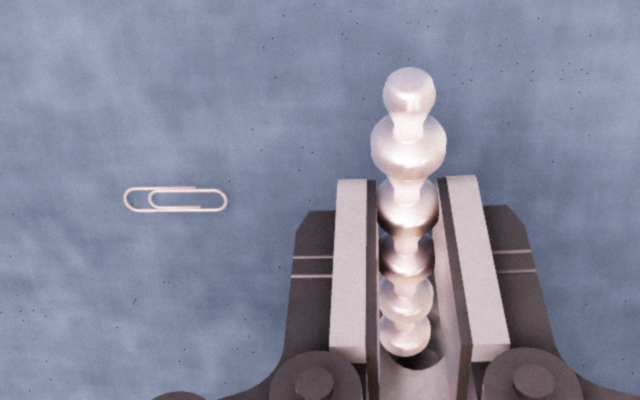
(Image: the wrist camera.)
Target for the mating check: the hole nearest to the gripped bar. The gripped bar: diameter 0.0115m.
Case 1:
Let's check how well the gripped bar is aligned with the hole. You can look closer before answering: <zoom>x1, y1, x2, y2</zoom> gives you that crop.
<zoom>320, 210, 500, 390</zoom>
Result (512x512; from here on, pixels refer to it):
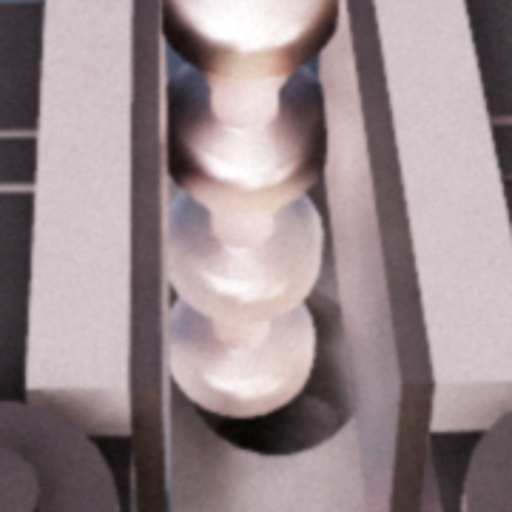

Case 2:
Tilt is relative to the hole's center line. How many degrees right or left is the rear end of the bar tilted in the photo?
3.7° right.

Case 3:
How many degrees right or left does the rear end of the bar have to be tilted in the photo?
3.7° left.

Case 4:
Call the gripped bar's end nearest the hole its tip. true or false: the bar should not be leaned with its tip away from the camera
false

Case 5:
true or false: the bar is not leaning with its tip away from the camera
true

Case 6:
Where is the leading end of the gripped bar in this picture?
(239, 354)

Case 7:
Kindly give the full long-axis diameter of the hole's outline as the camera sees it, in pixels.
183 px

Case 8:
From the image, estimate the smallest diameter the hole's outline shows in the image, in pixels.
175 px

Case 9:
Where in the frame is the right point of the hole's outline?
(366, 356)

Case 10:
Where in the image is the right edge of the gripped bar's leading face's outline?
(312, 349)

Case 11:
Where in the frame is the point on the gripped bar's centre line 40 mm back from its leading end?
(244, 74)

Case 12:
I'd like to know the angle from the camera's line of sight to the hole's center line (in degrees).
17.2°

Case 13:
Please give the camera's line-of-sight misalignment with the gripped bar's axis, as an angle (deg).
26.0°

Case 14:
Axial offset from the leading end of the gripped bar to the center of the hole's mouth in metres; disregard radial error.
0.002 m

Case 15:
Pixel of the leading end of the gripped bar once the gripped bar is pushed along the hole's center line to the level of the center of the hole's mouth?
(240, 362)
